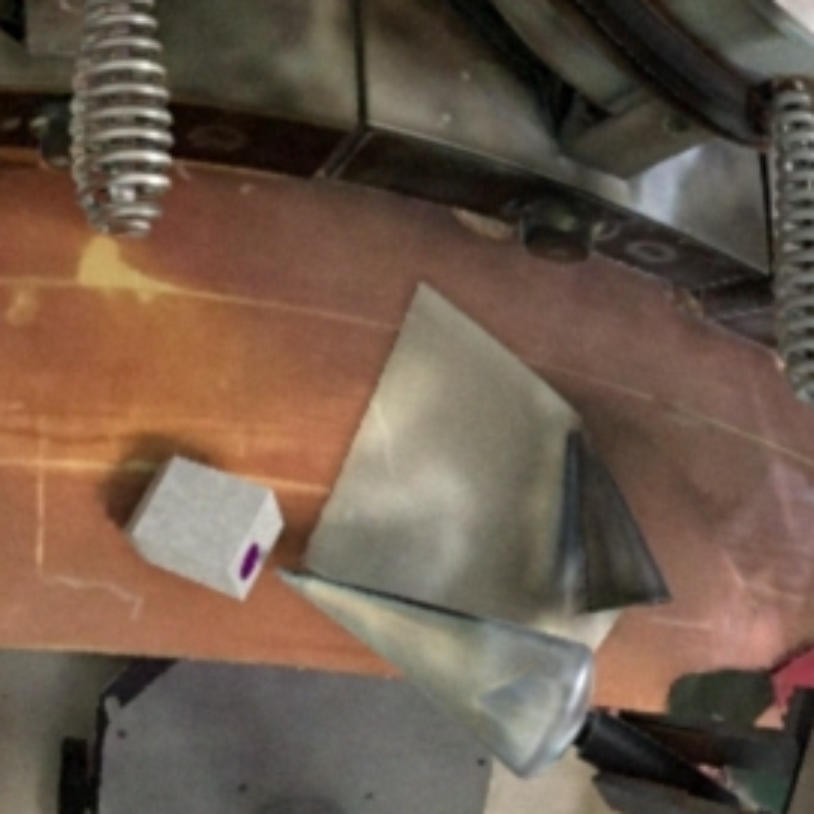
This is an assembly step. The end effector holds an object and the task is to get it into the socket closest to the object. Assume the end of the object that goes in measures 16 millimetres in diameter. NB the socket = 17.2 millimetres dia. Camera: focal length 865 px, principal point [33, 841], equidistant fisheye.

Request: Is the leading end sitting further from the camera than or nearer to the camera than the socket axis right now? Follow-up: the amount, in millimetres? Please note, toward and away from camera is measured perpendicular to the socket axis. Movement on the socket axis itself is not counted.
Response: Hard to tell from this view: probably between 10.0 mm nearer and 8.0 mm further. I'd look again from closer, or from another side.
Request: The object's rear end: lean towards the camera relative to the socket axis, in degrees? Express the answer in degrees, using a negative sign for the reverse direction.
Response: -4.8
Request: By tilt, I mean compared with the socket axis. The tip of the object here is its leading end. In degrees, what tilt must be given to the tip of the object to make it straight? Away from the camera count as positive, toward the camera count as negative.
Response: +4.8°
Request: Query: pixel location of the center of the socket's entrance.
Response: [249, 561]
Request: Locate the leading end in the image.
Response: [274, 569]
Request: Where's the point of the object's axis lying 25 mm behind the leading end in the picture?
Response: [323, 592]
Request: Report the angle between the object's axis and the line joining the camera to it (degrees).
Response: 77.3°
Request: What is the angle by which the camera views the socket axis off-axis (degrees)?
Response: 70.8°
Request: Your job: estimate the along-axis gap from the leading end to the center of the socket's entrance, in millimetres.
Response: 13.2 mm
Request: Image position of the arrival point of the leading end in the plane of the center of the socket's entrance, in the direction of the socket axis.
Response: [248, 559]
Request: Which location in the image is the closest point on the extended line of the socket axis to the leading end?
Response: [275, 572]
